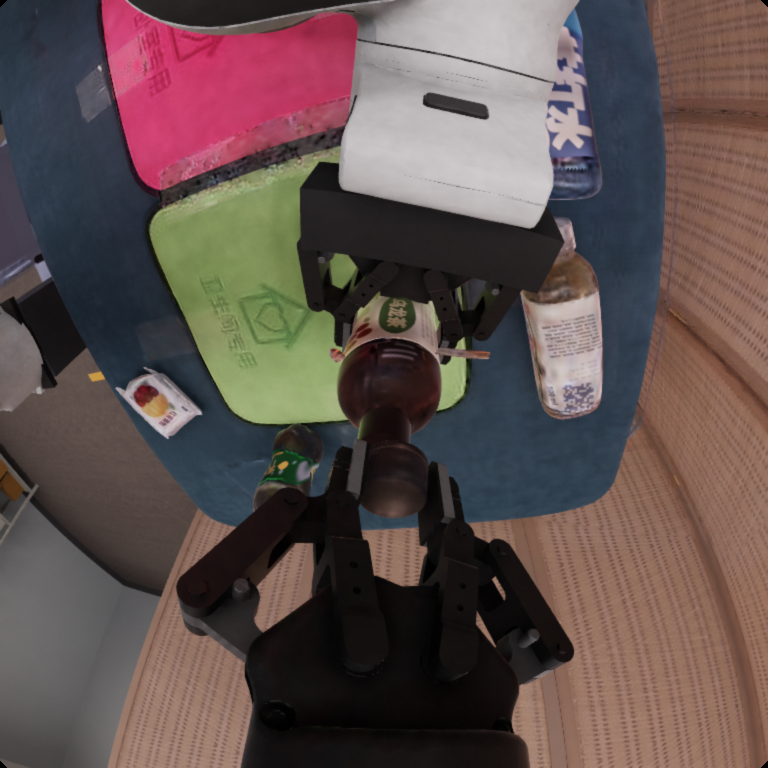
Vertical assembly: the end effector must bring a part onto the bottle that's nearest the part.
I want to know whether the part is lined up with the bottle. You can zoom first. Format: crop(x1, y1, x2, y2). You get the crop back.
crop(320, 390, 450, 520)
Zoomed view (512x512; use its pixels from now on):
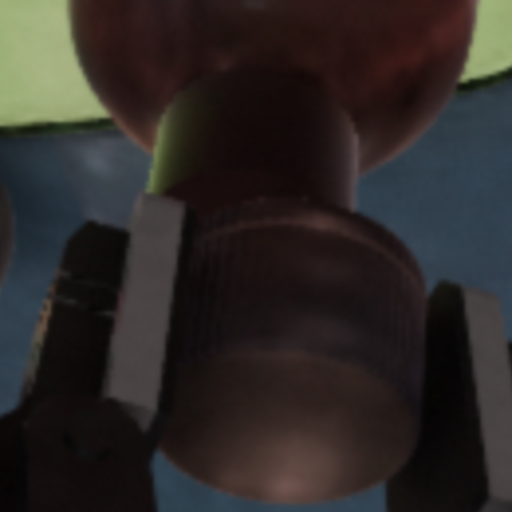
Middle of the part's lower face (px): [294, 287]
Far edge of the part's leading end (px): [285, 367]
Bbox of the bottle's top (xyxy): [139, 171, 354, 315]
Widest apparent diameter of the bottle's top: 215 px
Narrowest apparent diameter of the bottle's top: 143 px
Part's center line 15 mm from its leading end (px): [285, 382]
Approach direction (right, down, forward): [0.08, -0.60, 0.80]
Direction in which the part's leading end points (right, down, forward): [0.09, -0.60, 0.80]
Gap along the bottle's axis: 8.2 mm
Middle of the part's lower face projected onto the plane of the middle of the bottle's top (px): [298, 238]
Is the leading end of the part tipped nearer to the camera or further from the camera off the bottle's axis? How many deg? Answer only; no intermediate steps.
0°
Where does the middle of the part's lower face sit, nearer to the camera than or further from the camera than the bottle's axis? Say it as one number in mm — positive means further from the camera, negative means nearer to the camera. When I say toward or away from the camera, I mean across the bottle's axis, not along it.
-2.5
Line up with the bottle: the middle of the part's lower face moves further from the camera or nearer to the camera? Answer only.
Further
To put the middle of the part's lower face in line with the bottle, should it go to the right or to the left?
Left
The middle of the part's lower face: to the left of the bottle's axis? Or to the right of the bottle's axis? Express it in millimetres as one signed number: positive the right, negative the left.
+6.6
